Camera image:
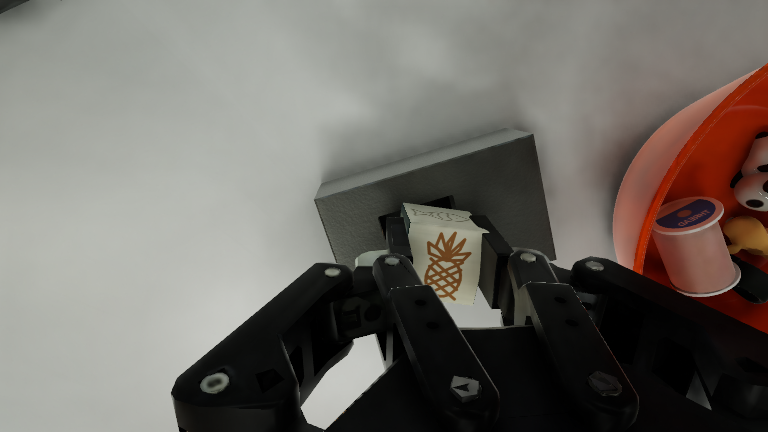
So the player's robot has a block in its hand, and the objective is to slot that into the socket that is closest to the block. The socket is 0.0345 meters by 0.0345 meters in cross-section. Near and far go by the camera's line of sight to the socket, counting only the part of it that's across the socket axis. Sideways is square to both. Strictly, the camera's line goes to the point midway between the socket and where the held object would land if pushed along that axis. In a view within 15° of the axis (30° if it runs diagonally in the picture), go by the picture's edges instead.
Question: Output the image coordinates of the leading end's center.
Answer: (429, 239)
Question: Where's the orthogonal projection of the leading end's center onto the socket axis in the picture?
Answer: (425, 242)
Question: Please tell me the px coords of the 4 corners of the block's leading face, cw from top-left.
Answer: (401, 202), (469, 211), (456, 274), (391, 266)
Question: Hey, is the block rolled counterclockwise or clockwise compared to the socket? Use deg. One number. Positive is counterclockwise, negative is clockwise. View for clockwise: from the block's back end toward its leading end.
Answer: -25
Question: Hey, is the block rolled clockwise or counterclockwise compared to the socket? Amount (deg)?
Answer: 25° clockwise
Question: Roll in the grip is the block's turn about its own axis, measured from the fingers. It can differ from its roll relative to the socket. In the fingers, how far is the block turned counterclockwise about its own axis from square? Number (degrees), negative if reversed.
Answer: -8
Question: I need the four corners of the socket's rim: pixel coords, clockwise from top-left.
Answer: (377, 217), (452, 194), (470, 264), (398, 285)
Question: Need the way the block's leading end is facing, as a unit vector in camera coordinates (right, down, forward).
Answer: [-0.06, -0.26, 0.96]
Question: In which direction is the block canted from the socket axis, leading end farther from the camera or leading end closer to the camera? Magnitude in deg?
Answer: 1° farther
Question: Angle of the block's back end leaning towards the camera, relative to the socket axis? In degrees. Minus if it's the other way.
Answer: 1
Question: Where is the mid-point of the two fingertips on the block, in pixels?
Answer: (434, 236)
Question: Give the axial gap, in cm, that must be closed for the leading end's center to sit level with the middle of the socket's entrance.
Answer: 0.1 cm
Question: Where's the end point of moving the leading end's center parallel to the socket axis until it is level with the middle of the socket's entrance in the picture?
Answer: (429, 238)
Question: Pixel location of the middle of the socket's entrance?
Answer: (424, 241)
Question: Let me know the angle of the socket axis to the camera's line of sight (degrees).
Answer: 21
